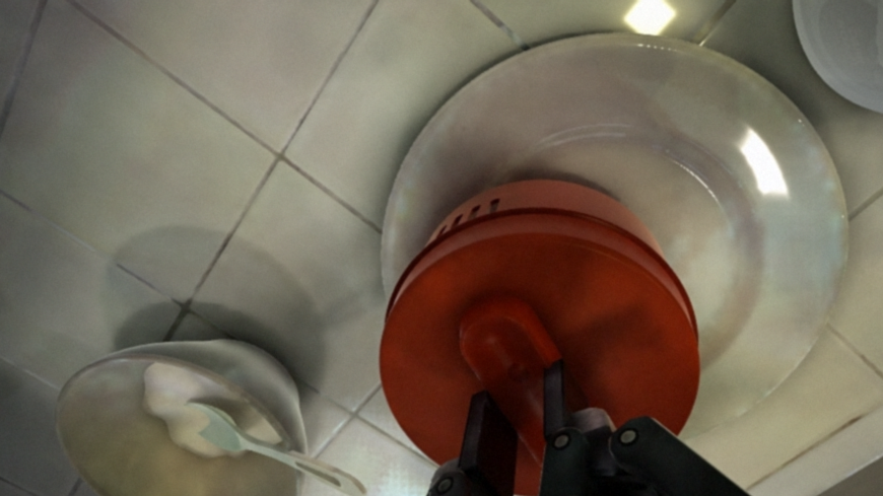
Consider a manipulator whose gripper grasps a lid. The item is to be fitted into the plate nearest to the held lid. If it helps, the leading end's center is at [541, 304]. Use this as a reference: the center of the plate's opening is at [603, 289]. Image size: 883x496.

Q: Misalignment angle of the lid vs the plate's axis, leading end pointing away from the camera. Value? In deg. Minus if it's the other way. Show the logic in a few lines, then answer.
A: If it were straight, the lid would be seen about 29° from end-on
It's seen about 29° from end-on
Its back end leans 29 - 29 = 0°
So: 0
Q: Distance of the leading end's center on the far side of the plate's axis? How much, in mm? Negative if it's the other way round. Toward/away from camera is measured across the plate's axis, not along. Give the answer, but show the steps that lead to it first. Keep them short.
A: Leading end at [541, 304], plate at [603, 289]
Gap along the axis ≈ 5.3 mm
Pushed straight in, it lands at [541, 299]
Its miss has a component of 7.1 px further from the camera
Scale that way ≈ 1.88 px/mm
Offset = 7.1 / 1.88 = 3.8 mm
So: 3.8
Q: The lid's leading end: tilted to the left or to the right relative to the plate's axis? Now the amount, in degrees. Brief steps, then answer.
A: Leading end at [541, 304]
50 mm back along its center line: [537, 366]
If it were straight, that would be at [537, 367]
The difference has a component of 0.6 px to the left
At about 2.6 px/mm, that's 0.6 / 2.6 = 0.2 mm
Its back end leans asin(0.2 / 50) = 0° that way
So: 0°
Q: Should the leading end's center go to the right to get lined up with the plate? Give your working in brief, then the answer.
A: Leading end at [541, 304], plate at [603, 289]
Gap along the axis ≈ 5.3 mm
Pushed straight in, it lands at [541, 299]
Its miss has a component of 62.1 px to the left
Scale that way ≈ 2.14 px/mm
Offset = 62.1 / 2.14 = 29.0 mm
So: yes
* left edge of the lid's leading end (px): [417, 310]
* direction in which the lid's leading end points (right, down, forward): [0.07, -0.46, 0.89]
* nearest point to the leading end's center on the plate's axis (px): [604, 294]
